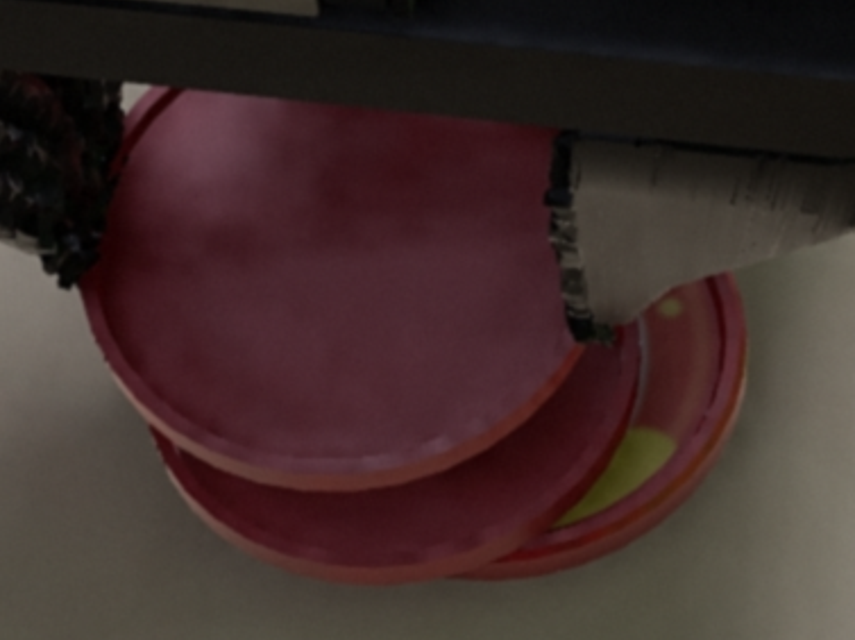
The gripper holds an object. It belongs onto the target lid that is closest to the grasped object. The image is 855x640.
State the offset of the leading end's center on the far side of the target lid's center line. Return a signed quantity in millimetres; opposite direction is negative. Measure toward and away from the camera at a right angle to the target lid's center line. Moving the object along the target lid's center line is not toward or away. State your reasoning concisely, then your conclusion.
Leading end at (344, 252), target lid at (385, 346)
Gap along the axis ≈ 15.3 mm
Pushed straight on, it lands at (364, 341)
Its miss has a component of 9.0 px away from the camera
Scale that way ≈ 8.3 px/mm
Offset = 9.0 / 8.3 = 1.1 mm
=> 1.1
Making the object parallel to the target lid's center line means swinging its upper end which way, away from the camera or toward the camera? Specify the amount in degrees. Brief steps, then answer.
Leading end at (344, 252)
10 mm back along its center line: (333, 199)
If it were straight, that would be at (329, 188)
The difference has a component of 10.5 px toward the camera
At about 8.75 px/mm, that's 10.5 / 8.75 = 1.2 mm
Its upper end leans asin(1.2 / 10) = 7° that way, so its leading end points away from the camera
=> Away, 7°
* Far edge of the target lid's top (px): (342, 151)
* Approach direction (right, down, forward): [0.18, 0.47, 0.86]
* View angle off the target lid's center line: 34°
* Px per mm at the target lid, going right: 10.1
